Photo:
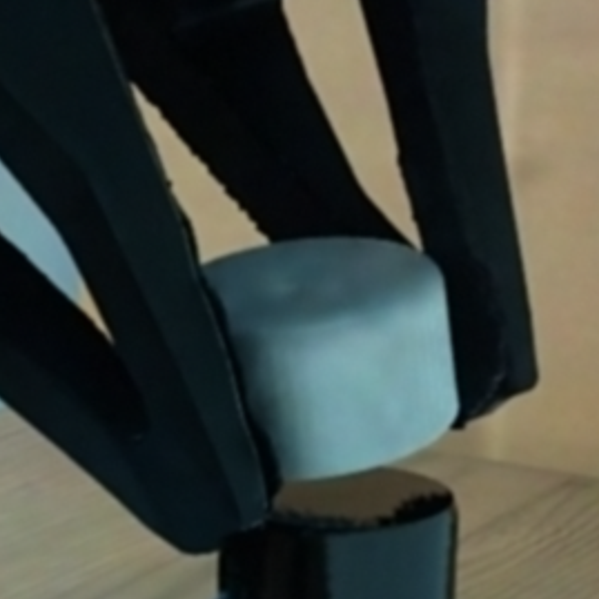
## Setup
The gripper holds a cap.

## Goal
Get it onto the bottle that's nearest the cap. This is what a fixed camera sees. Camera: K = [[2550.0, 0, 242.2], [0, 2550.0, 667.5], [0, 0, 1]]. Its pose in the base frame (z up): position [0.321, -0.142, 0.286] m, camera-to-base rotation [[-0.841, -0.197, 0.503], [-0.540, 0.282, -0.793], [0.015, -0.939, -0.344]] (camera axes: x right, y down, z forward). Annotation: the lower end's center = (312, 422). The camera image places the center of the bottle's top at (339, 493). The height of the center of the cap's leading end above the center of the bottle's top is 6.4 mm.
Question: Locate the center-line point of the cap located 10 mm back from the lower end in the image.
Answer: (301, 332)
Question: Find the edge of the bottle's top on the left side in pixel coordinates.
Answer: (217, 490)
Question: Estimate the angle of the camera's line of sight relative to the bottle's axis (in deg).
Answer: 74°
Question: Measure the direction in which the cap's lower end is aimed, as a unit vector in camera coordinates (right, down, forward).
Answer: [0.13, 0.88, 0.45]
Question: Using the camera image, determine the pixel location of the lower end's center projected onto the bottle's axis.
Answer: (340, 433)
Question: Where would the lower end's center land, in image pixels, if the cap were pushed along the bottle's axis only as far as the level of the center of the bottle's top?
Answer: (311, 481)
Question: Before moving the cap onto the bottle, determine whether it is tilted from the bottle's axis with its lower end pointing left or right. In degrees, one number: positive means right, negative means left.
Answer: 8
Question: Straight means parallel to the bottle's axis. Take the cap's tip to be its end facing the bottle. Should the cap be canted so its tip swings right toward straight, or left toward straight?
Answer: Left
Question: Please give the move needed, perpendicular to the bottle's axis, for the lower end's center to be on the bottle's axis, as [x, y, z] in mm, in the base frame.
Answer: [-4.6, 2.1, 0.0]
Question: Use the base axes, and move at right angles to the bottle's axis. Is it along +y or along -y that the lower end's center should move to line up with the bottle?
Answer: +y
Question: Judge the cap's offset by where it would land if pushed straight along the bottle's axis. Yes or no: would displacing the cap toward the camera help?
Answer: Yes
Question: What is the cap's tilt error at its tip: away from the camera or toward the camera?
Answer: The tip is off by 7° away from the camera.
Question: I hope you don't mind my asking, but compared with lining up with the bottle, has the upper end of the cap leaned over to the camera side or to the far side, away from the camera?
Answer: Camera side
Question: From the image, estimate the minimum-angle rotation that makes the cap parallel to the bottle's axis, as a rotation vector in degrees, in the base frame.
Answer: [10, -3, 0]
